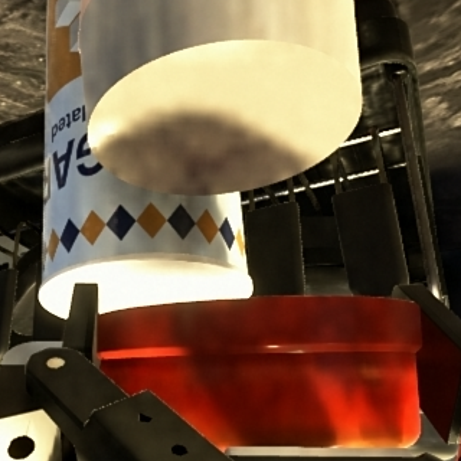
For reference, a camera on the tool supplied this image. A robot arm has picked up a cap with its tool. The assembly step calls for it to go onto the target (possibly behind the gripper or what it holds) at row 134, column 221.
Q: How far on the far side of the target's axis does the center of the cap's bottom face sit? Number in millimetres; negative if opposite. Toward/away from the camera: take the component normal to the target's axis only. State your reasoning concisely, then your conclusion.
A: Leading end at [248, 314], target at [221, 134]
Gap along the axis ≈ 37.4 mm
Pushed straight on, it lands at [235, 179]
Its miss has a component of 46.2 px farther from the camera
Scale that way ≈ 2.03 px/mm
Offset = 46.2 / 2.03 = 22.8 mm
Answer: 22.8
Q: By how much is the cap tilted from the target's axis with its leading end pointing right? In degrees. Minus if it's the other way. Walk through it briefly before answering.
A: Leading end at [248, 314]
30 mm back along its center line: [255, 439]
If it were straight, that would be at [261, 439]
The difference has a component of 6.5 px left
At about 4.37 px/mm, that's 6.5 / 4.37 = 1.5 mm
Its rear end leans asin(1.5 / 30) = 3° that way, so its leading end points right
Answer: 3
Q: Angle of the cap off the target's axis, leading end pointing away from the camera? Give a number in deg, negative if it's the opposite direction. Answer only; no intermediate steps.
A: -10
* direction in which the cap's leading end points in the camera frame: [-0.02, -0.99, 0.16]
